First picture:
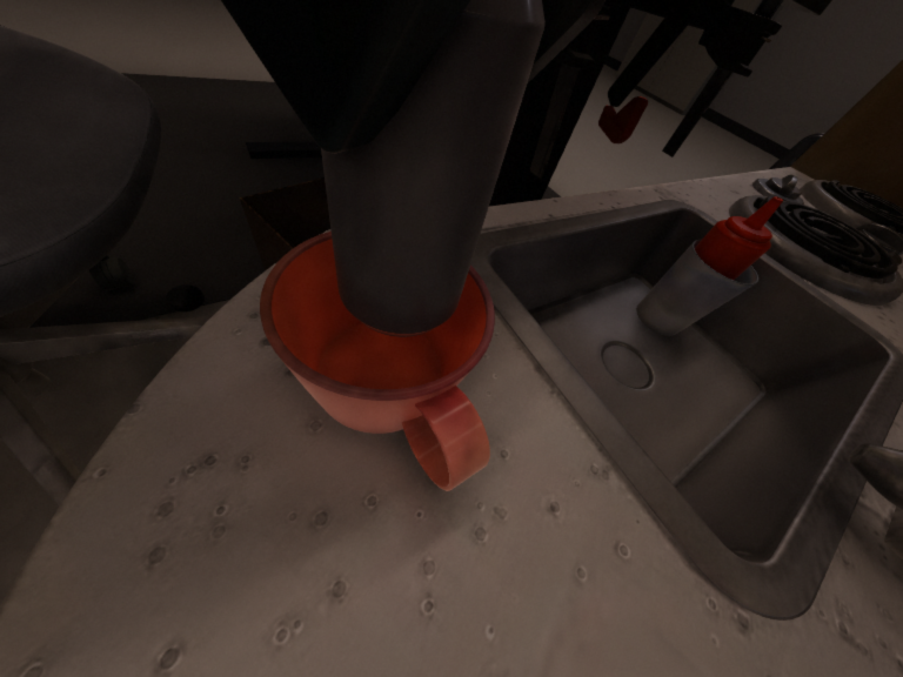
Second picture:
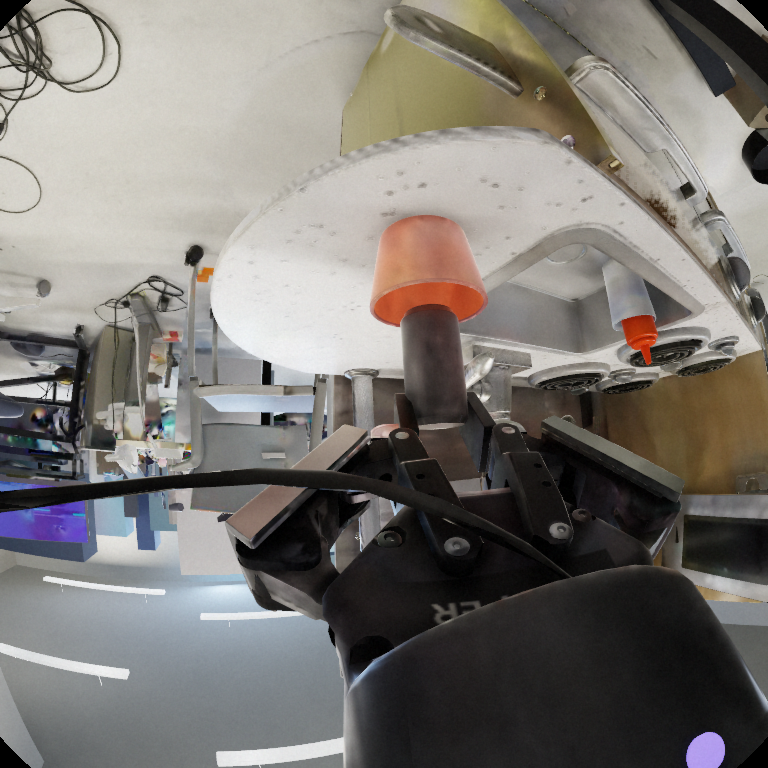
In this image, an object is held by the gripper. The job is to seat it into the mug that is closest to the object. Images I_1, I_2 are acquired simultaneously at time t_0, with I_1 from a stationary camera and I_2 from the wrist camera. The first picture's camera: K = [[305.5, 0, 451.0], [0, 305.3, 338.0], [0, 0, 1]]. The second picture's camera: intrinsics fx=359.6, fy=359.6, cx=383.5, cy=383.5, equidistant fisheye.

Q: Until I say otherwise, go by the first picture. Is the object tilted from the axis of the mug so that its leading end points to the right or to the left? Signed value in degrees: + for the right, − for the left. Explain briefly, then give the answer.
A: Leading end at (400, 299)
30 mm back along its center line: (412, 176)
If it were straight, that would be at (414, 179)
The difference has a component of 2.7 px to the left
At about 5.97 px/mm, that's 2.7 / 5.97 = 0.5 mm
Its tail end leans asin(0.5 / 30) = 1° that way, so its leading end points to the right
So: 1
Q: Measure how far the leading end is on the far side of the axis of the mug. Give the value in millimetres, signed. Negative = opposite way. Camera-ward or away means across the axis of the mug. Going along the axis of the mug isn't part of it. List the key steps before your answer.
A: The first picture: leading end at (400, 299), mug at (388, 294)
The second picture: leading end at (428, 314), mug at (429, 308)
Let g be the gap along the axis, d the offset away from the first picture's camera, and s the offset to the right in the first picture
s ≈ 3.1 mm
In the first picture it looks -0.9 mm out along the axis: 0.69 g + 0.72 d - 0.02 s = -0.9
In the second picture it looks 2.9 mm out along the axis: 0.92 g - 0.19 d + 0.35 s = 2.9
Solving: g = 1.4 mm, d = -2.5 mm
So: -2.5
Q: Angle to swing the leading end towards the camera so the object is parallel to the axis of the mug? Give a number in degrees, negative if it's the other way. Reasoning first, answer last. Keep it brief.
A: If it were straight, the object would be seen about 43° from end-on
It's seen about 45° from end-on
Its tail end leans 45 - 43 = 2° further from the camera, so its leading end points nearer to the camera
So: -2
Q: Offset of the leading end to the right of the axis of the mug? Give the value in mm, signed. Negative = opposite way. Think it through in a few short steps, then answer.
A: Leading end at (400, 299), mug at (388, 294)
Gap along the axis ≈ 1.4 mm
Pushed straight in, it lands at (399, 302)
Its miss has a component of 12.4 px to the right
Scale that way ≈ 4.04 px/mm
Offset = 12.4 / 4.04 = 3.1 mm
So: 3.1
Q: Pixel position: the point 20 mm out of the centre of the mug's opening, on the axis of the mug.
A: (393, 225)
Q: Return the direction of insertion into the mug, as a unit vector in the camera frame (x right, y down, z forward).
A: [-0.21, 0.58, 0.79]
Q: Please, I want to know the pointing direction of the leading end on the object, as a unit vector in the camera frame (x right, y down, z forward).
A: [-0.20, 0.60, 0.77]
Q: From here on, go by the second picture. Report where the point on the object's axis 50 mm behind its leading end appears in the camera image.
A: (437, 416)
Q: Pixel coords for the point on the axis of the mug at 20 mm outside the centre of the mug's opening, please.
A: (432, 347)
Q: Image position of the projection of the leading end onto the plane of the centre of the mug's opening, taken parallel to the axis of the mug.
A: (428, 311)
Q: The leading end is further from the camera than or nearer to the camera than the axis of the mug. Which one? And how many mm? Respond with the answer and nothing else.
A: Further, 3.9 mm
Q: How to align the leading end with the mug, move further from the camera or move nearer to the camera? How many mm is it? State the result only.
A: Nearer, 3.9 mm
